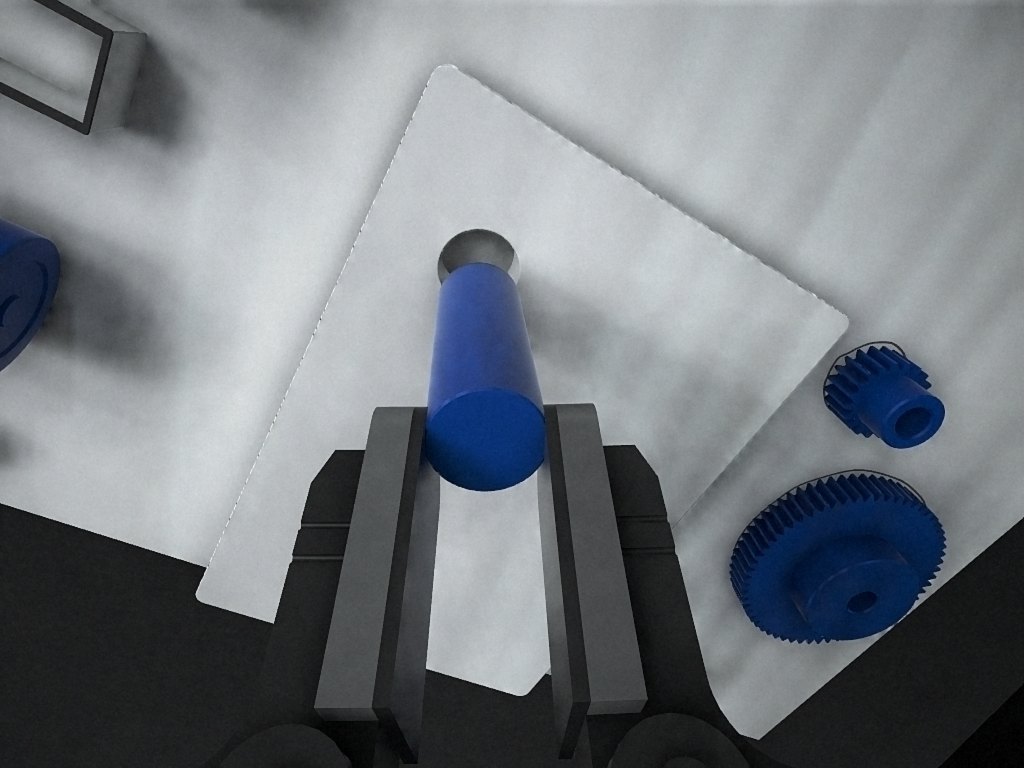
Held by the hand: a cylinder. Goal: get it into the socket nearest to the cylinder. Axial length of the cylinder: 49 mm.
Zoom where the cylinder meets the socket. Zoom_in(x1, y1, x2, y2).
zoom_in(330, 170, 620, 460)
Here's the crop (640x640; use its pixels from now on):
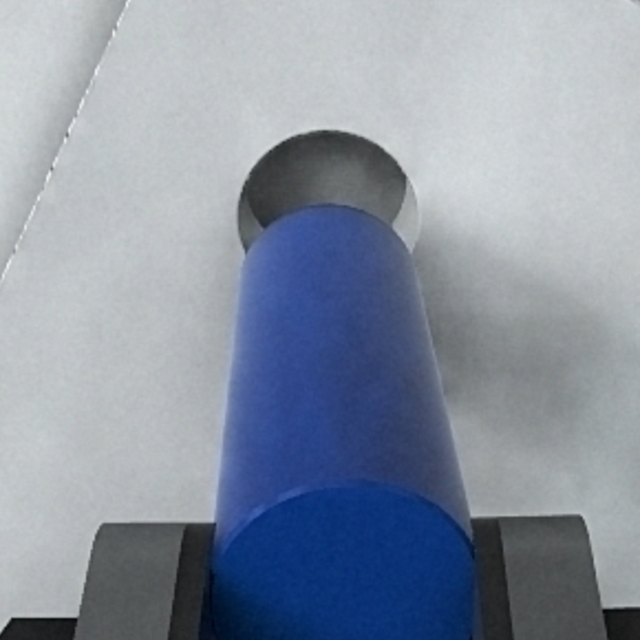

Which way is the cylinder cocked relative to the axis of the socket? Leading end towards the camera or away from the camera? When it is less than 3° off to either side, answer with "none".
none

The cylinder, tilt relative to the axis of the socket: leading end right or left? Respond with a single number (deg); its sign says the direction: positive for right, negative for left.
0

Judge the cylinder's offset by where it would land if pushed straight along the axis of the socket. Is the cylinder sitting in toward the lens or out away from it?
out

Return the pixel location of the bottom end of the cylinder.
(328, 288)

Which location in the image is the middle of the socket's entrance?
(328, 220)

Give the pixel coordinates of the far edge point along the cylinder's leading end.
(334, 370)

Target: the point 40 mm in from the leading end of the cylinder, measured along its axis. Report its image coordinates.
(342, 521)

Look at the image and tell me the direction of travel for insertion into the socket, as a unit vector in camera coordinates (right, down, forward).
[-0.07, -0.48, 0.87]

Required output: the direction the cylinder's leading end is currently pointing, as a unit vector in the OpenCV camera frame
[-0.07, -0.49, 0.87]

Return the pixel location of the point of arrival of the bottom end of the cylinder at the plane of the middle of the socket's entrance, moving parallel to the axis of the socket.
(326, 253)

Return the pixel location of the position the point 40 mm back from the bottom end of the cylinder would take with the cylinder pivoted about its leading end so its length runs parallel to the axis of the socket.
(343, 515)
